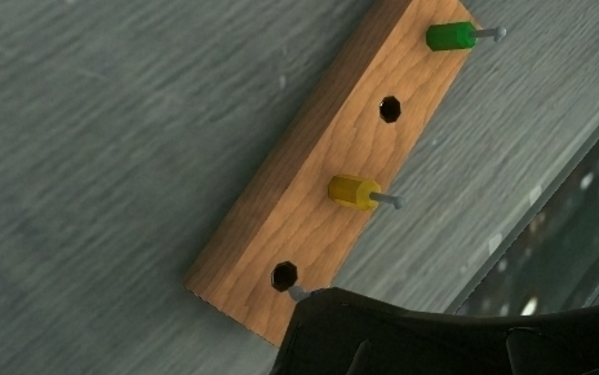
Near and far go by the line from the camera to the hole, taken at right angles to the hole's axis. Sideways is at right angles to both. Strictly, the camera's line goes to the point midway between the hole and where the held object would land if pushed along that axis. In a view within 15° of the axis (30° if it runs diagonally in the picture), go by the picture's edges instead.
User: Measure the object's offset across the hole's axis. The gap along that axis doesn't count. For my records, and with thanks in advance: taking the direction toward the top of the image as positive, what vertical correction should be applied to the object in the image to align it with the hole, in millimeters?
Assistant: +3 mm
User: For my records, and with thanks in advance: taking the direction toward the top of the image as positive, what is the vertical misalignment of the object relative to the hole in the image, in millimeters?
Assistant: -3 mm
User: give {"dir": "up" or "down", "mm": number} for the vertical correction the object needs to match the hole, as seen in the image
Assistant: {"dir": "up", "mm": 3}
